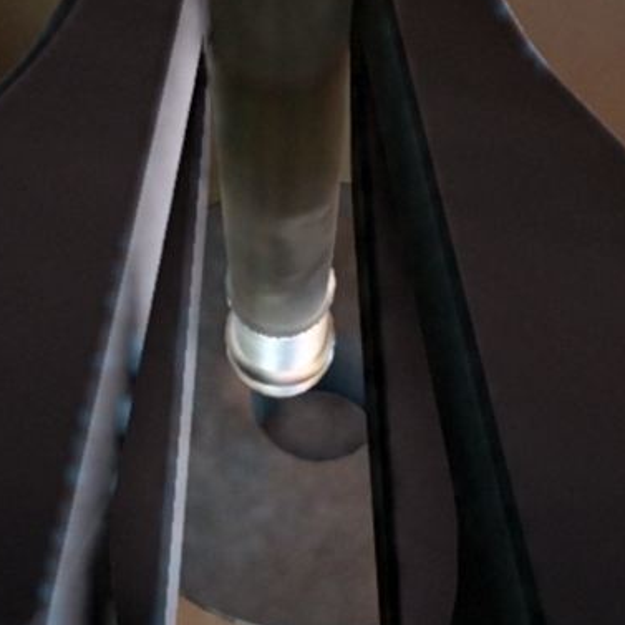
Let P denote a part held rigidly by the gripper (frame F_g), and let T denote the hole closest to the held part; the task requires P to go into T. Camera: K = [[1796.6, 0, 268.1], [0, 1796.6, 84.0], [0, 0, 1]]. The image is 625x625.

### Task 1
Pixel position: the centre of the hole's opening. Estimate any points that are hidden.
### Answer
[318, 394]

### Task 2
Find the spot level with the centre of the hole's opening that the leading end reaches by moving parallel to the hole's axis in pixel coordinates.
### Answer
[280, 351]

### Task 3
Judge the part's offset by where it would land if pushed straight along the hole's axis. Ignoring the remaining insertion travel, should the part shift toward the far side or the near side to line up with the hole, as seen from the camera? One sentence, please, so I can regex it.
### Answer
It should shift toward the near side.

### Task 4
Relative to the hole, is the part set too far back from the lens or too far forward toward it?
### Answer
Too far back from the lens, 5.7 mm.

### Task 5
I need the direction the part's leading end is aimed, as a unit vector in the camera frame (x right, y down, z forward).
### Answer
[0.01, 0.37, 0.93]

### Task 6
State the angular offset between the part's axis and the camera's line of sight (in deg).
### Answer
14°

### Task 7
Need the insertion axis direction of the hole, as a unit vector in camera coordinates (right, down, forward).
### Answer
[0.01, 0.47, 0.88]

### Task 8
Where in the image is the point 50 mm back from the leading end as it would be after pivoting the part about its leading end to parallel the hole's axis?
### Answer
[275, 186]

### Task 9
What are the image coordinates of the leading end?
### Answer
[279, 348]

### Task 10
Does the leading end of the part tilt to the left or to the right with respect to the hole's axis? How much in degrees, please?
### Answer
left, 1°
